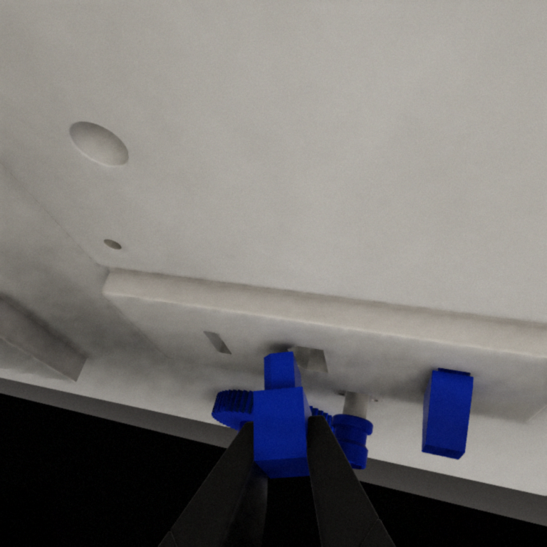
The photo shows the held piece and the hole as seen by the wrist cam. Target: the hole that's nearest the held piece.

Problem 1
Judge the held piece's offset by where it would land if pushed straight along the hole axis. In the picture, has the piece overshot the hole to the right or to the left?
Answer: It has overshot to the left.

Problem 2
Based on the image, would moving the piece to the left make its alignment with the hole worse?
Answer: Yes

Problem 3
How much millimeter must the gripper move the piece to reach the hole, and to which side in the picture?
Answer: 6.4 mm to the right

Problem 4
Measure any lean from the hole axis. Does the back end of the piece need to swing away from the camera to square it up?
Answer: Yes

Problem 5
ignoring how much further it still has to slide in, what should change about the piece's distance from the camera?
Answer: make it farther

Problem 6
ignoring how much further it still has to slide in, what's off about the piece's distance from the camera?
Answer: it's too close

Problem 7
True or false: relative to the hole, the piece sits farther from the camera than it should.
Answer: False

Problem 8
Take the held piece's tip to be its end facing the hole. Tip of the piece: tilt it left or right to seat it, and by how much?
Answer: Right by 15°

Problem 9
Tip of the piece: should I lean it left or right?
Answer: Right.

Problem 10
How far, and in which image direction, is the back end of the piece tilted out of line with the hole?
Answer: 15° to the right
